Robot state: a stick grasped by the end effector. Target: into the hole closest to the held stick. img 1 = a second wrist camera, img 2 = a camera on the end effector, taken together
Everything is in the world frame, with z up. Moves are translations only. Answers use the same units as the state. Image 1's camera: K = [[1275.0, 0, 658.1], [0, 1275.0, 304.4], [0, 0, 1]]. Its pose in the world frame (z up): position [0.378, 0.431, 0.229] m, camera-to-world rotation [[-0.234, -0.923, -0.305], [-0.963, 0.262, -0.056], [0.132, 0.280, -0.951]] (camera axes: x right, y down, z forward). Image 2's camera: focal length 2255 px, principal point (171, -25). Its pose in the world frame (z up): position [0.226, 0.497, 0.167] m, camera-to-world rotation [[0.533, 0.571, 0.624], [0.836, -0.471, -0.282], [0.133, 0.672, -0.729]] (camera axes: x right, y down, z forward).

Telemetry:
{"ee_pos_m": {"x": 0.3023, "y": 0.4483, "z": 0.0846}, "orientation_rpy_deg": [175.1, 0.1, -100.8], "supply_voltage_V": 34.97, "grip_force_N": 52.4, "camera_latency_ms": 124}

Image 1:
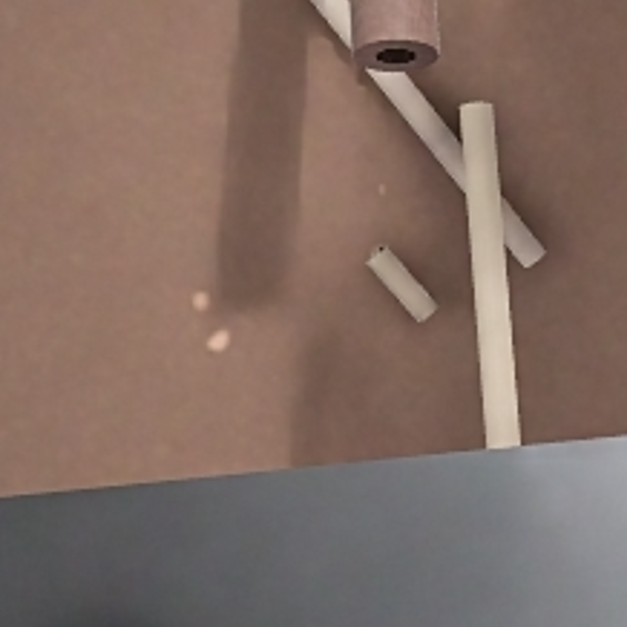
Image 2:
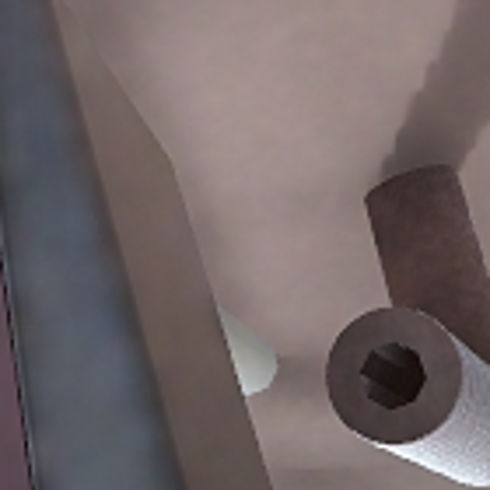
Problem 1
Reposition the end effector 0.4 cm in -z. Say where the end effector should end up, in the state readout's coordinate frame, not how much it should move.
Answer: {"x": 0.3023, "y": 0.4483, "z": 0.0806}
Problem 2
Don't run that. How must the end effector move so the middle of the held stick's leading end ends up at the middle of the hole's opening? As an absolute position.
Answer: {"x": 0.3111, "y": 0.4564, "z": 0.0847}
